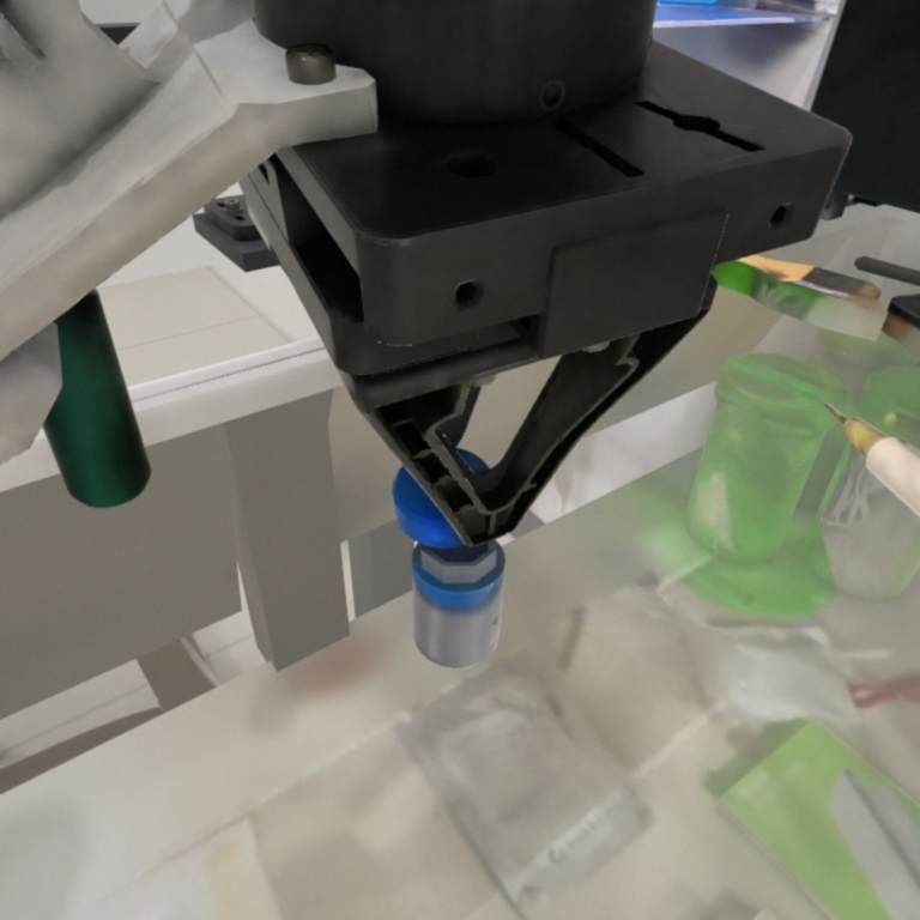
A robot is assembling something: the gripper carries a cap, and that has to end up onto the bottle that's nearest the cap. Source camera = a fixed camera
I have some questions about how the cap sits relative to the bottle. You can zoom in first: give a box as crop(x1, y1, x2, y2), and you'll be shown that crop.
crop(370, 410, 550, 590)
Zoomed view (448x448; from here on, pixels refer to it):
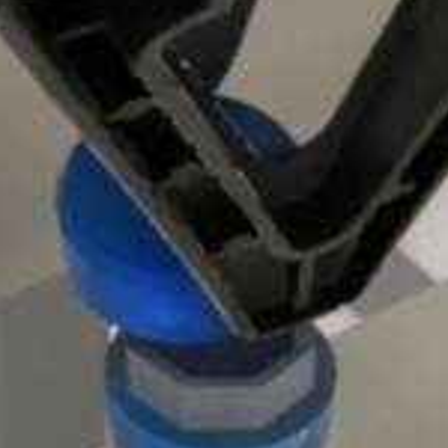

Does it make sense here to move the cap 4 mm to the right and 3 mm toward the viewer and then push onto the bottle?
Not yet. Swing the cap's upper end 3 degrees to the right and 11 degrees away from the viewer, pivoting on its leading end. Then make that move, and push it straight on.

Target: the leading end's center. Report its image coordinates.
(188, 240)

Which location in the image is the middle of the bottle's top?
(220, 319)

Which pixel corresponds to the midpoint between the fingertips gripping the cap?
(217, 203)

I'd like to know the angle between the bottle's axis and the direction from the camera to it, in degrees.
47

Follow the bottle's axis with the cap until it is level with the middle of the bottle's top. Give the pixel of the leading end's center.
(187, 298)

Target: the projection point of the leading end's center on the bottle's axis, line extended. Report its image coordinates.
(222, 261)
